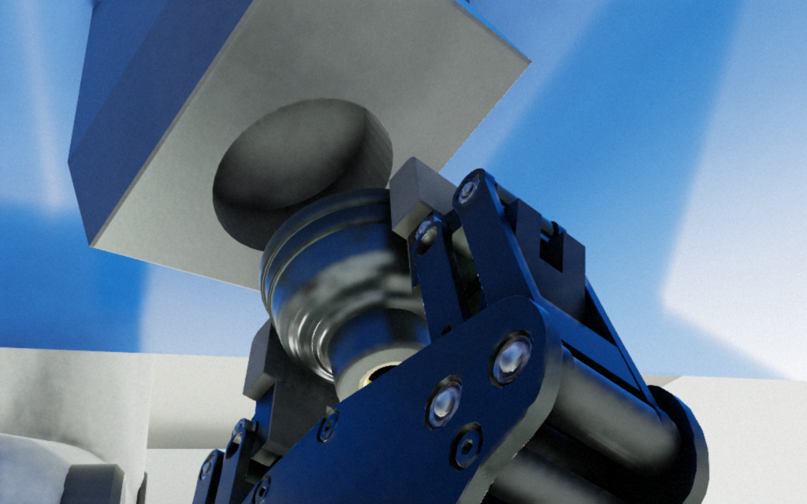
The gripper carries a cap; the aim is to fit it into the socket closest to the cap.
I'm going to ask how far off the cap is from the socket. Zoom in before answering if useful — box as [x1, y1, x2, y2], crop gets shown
[80, 24, 560, 504]
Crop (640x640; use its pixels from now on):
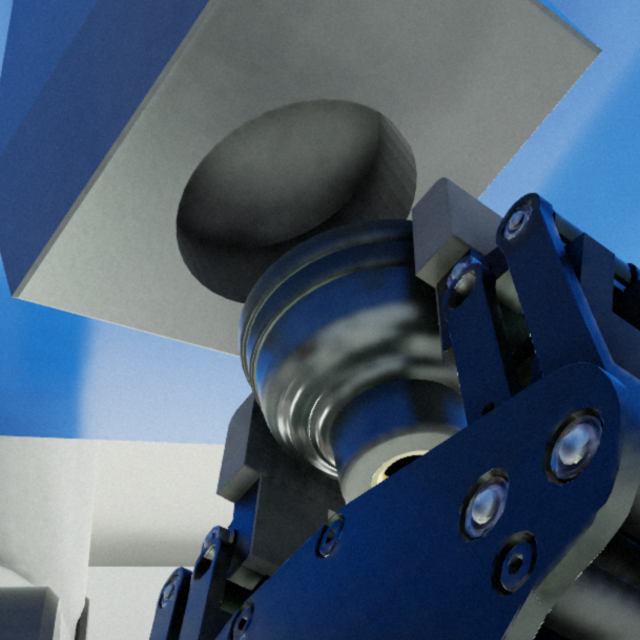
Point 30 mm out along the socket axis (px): (368, 322)

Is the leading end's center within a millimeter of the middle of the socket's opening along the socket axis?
No
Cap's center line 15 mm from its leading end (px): (390, 392)
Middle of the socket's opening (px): (302, 209)
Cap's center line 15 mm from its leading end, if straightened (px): (412, 392)
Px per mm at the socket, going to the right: 5.7
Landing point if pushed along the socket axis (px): (303, 206)

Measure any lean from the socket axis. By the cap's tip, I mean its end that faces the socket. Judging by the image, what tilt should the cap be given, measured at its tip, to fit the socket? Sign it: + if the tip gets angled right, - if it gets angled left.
-10.7°
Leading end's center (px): (372, 324)

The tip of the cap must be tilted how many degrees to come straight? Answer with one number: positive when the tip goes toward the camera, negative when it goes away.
+8.3°
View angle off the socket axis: 42.7°
